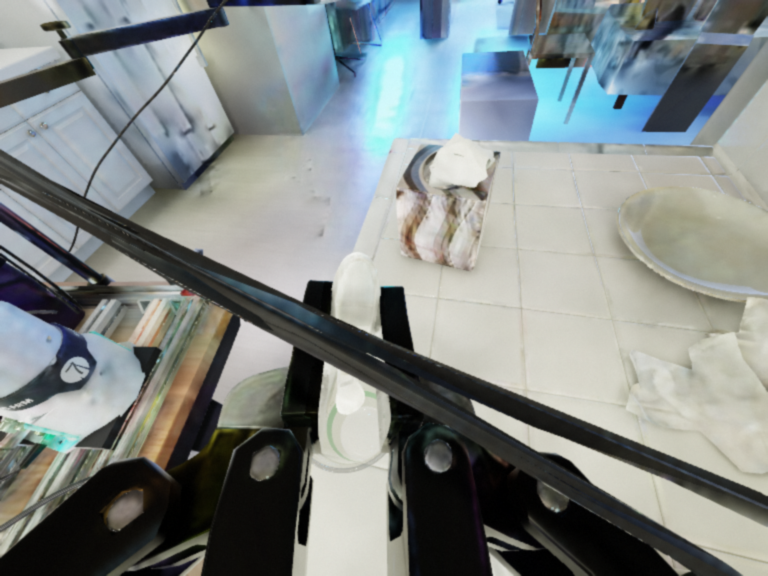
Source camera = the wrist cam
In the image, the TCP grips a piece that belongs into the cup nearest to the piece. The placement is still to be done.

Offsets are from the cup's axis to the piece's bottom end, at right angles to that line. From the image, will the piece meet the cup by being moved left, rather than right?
Yes
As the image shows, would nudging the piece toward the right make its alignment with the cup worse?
Yes
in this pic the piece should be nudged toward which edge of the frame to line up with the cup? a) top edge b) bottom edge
a
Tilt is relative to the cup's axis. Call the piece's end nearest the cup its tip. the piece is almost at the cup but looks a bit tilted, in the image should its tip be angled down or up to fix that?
its tip should be angled down.
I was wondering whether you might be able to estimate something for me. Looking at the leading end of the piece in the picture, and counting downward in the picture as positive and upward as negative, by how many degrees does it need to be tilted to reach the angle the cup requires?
+2°
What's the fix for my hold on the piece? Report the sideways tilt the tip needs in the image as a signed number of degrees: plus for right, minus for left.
12°
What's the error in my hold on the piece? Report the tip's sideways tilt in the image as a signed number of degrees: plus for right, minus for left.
-12°
